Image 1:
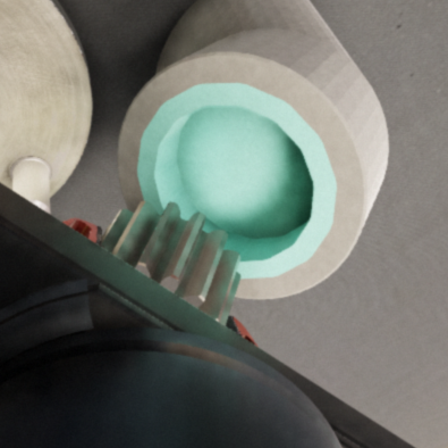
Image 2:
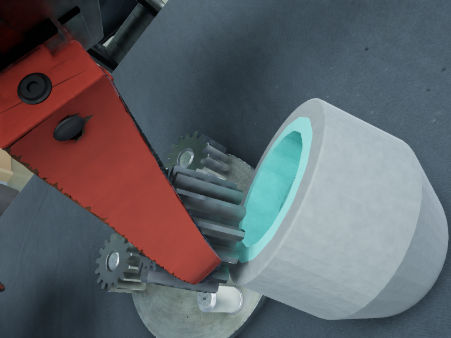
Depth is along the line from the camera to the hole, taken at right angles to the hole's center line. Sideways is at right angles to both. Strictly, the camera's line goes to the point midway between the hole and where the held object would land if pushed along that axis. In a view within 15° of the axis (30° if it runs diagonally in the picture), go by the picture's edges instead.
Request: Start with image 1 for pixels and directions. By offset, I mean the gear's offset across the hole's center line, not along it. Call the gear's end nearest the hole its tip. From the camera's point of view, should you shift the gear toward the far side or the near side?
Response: The near side
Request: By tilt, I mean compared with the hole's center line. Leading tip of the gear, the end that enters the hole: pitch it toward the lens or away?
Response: Away
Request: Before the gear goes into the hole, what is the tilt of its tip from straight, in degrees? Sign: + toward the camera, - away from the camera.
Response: +5°
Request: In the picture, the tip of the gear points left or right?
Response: left
